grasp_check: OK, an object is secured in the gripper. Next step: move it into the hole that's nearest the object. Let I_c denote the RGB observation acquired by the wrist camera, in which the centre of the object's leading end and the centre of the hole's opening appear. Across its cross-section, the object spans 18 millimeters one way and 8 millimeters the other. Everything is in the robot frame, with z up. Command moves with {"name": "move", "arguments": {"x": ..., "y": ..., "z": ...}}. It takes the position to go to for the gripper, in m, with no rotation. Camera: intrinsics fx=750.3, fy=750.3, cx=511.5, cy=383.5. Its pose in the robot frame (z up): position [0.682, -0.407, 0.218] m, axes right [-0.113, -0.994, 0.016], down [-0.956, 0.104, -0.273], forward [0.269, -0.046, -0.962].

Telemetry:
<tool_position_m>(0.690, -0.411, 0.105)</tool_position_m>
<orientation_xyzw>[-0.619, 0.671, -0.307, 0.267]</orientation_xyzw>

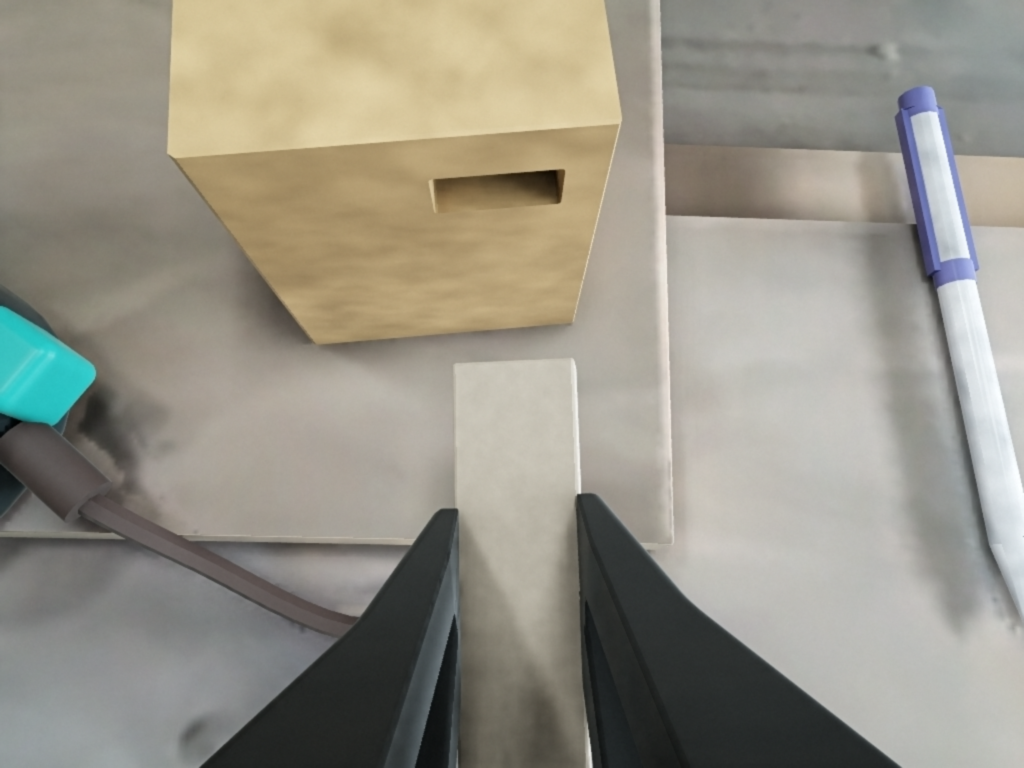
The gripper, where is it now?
(0.690, -0.411, 0.105)
